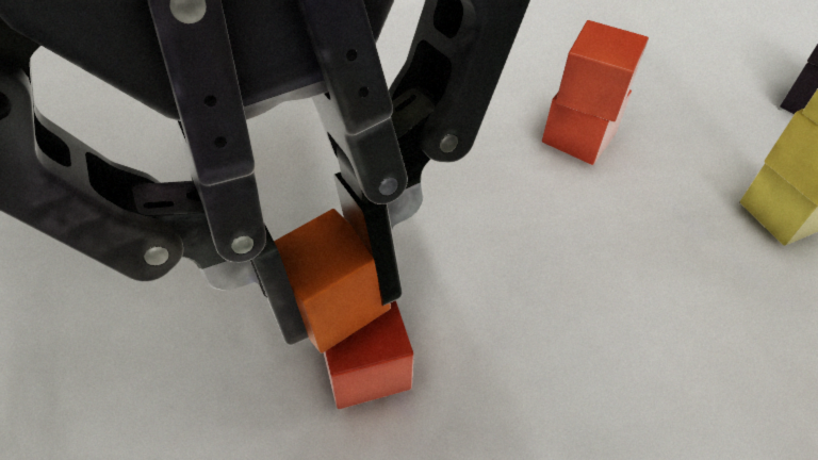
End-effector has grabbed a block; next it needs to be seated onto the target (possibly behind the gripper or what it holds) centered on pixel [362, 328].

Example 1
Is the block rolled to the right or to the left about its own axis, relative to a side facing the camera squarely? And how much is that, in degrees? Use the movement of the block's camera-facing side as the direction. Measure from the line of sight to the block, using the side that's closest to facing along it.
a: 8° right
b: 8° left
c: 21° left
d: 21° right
d
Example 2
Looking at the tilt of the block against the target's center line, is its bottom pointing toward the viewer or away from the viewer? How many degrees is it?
6° toward
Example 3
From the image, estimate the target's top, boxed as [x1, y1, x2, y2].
[313, 285, 415, 376]
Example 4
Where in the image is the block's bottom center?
[334, 305]
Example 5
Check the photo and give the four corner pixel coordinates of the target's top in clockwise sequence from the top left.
[313, 304], [391, 285], [415, 354], [330, 376]
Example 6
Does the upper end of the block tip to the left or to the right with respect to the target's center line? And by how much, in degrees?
5° left
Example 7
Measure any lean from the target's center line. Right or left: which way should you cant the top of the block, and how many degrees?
Right, 5 degrees
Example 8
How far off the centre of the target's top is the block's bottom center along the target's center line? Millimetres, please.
3 mm
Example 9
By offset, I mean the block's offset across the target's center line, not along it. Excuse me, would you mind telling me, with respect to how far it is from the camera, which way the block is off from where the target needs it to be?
Too far from the camera
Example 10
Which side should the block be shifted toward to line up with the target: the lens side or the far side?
the lens side
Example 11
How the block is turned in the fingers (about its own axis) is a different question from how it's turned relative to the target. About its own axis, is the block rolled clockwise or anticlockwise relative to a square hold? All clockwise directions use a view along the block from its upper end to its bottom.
Anticlockwise
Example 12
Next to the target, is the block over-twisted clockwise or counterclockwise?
counterclockwise
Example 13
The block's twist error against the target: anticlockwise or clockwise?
The twist error is anticlockwise.
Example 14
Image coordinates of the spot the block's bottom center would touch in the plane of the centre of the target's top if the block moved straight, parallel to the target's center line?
[335, 311]
